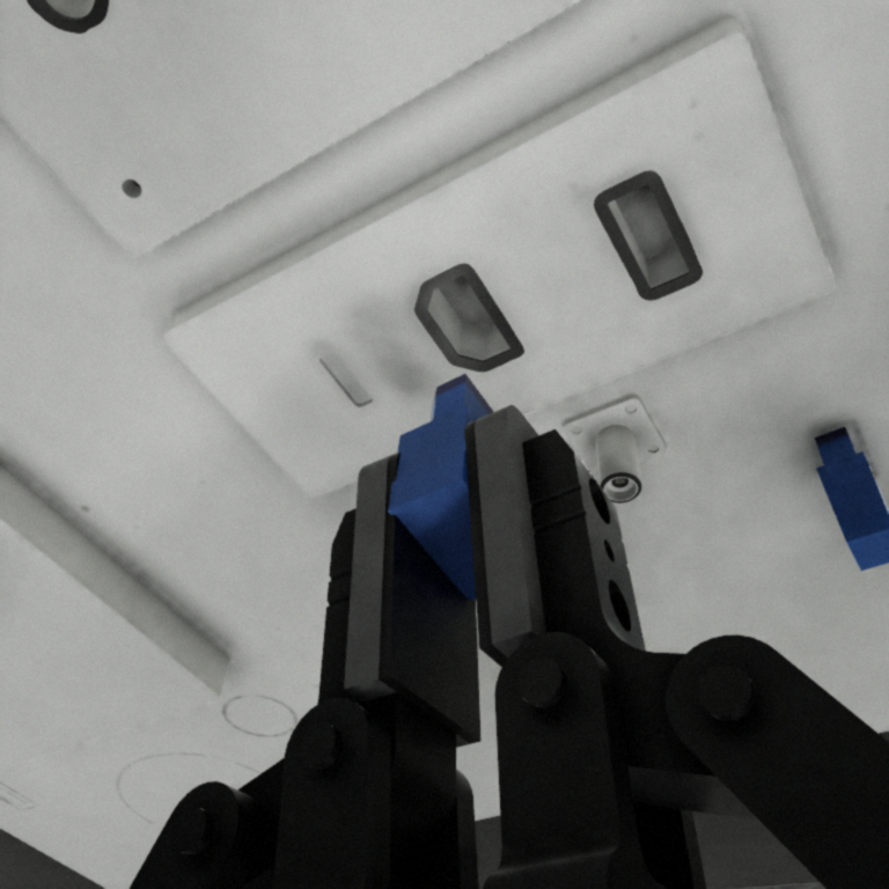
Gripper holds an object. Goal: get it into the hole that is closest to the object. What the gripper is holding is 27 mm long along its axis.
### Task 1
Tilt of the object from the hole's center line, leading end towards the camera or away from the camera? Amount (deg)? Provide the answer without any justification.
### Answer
away, 1°
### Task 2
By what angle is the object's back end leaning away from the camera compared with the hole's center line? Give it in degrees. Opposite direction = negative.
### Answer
-1
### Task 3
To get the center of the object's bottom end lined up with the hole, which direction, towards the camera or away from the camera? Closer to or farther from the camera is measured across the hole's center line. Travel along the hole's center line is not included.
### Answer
away
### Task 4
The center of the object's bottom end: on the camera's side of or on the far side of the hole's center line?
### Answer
camera's side
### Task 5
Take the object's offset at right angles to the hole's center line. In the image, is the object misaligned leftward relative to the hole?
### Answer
No
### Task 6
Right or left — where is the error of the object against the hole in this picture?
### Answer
Right
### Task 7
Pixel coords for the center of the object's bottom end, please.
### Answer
(473, 421)
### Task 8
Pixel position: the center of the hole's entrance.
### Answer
(465, 323)
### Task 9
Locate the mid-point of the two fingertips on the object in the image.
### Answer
(470, 506)
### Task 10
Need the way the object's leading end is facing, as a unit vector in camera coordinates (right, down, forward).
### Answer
[0.06, -0.65, 0.76]
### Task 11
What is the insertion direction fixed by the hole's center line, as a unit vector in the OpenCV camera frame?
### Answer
[0.07, -0.66, 0.75]
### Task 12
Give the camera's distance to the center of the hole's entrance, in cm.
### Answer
17.3 cm
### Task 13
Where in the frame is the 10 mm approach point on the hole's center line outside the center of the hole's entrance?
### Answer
(462, 355)
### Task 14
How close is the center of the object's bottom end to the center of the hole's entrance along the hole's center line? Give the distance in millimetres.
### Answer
31.5 mm
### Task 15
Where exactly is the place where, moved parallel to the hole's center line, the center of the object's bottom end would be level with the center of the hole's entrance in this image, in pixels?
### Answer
(480, 313)
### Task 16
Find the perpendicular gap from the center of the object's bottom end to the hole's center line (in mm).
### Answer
3.7 mm
